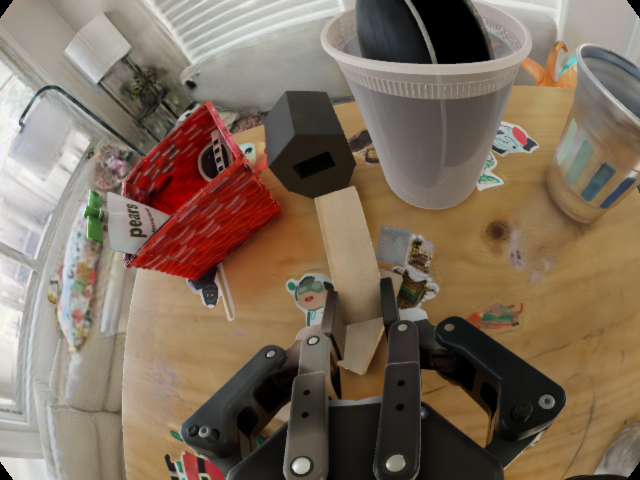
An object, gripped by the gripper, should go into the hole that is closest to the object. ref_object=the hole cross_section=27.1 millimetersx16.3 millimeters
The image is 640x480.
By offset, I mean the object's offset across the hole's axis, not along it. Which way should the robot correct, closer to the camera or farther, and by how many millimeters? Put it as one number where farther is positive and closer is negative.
+2.2 mm

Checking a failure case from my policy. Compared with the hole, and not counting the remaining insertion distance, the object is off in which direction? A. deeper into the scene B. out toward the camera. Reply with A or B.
B

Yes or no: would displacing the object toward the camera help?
No

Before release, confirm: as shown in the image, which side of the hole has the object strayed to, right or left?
Right

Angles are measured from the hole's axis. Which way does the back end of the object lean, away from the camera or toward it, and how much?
Away from the camera, 11.5 degrees.

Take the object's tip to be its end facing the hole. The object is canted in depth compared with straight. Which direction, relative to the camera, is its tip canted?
Toward the camera

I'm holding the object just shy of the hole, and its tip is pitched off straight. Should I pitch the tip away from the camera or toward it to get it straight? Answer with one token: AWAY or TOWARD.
AWAY
